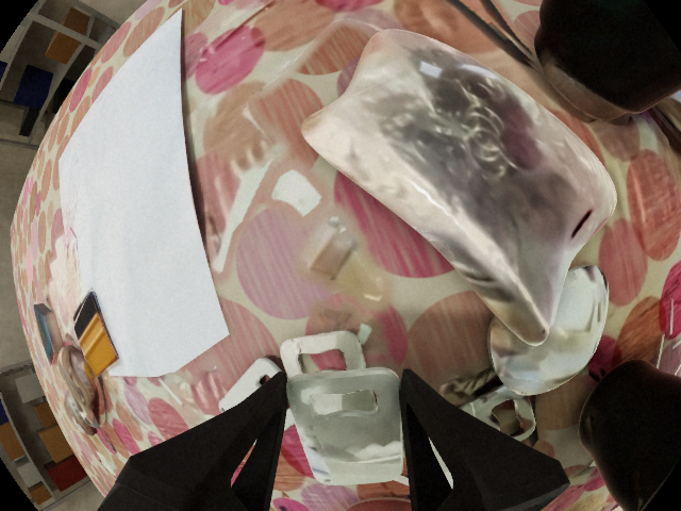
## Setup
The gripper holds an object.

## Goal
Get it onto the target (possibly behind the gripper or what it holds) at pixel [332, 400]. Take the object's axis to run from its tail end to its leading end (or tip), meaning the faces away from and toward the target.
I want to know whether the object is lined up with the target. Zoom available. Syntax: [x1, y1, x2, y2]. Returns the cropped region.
[200, 211, 500, 511]
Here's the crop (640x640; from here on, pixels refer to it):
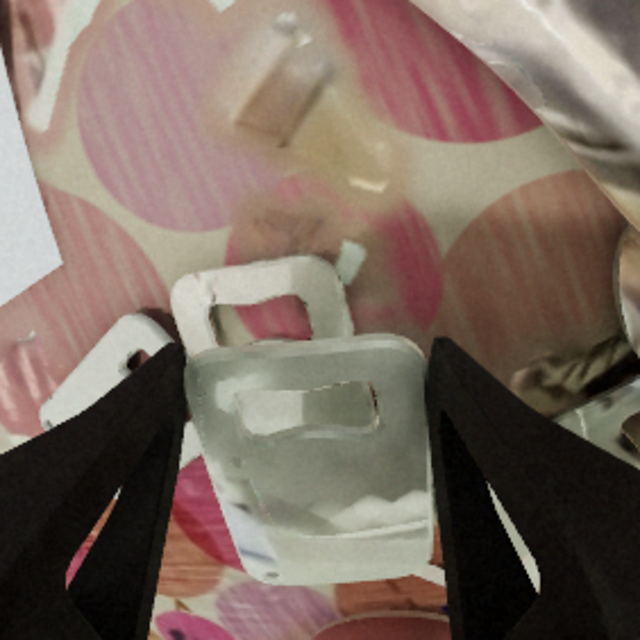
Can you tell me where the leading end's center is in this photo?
x=322, y=480
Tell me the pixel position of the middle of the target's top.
x=282, y=404
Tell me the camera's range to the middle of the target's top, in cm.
16.8 cm
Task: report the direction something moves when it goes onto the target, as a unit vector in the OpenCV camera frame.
[0.23, -0.04, 0.97]
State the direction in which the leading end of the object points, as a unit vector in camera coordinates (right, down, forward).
[0.04, -0.18, 0.98]
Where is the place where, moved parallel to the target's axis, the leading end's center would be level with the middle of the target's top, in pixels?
x=344, y=414
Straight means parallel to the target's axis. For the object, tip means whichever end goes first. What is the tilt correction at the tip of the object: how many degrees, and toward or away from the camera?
4° away from the camera
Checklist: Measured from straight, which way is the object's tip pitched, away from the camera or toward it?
The tip is pitched 4° toward the camera.
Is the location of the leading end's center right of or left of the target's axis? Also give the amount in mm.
Right, 17 mm
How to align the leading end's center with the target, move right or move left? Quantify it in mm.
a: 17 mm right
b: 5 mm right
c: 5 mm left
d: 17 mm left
d
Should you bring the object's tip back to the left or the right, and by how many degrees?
The right, 13°
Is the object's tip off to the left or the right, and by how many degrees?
The left, 13°
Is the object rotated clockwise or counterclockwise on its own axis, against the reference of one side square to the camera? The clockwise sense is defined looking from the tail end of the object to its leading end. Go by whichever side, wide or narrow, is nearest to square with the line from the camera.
Counterclockwise
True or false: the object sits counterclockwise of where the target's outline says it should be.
False.
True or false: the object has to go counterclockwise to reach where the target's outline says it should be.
True.
